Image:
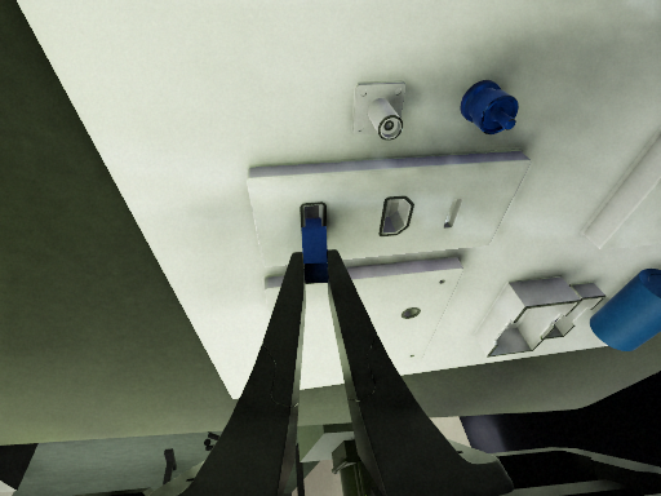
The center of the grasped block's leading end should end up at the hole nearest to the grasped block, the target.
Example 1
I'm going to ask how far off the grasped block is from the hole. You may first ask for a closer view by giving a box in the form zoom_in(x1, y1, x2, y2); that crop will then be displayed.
zoom_in(260, 160, 410, 310)
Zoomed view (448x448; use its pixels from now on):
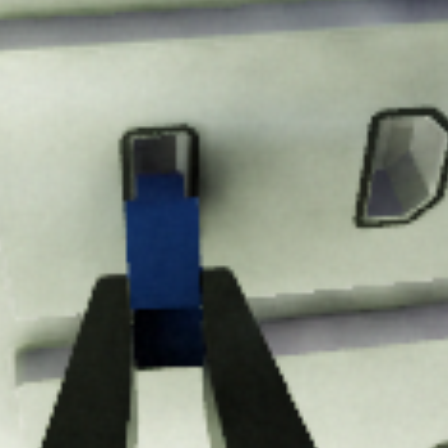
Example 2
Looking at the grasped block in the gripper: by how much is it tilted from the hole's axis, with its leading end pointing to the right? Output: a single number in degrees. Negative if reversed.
3
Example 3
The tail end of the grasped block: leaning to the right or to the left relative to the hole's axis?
Left
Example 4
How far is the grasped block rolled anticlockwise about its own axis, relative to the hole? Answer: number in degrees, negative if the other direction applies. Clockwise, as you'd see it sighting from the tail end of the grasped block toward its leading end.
0
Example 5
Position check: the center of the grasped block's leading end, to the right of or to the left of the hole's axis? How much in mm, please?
0.8 mm left
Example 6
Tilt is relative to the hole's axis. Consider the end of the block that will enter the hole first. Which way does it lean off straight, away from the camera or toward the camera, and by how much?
Away from the camera, 10°
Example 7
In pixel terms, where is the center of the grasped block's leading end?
(161, 226)
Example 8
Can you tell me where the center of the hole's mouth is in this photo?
(160, 191)
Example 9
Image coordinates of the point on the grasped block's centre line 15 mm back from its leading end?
(164, 287)
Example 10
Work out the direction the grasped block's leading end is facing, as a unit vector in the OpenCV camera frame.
[-0.07, -0.56, 0.82]
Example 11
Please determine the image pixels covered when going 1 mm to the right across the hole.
6.8
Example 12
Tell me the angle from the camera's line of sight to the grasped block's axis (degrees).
32
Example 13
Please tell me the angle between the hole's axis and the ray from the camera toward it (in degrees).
40
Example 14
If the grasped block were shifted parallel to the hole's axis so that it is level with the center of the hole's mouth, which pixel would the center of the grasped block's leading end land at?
(158, 210)
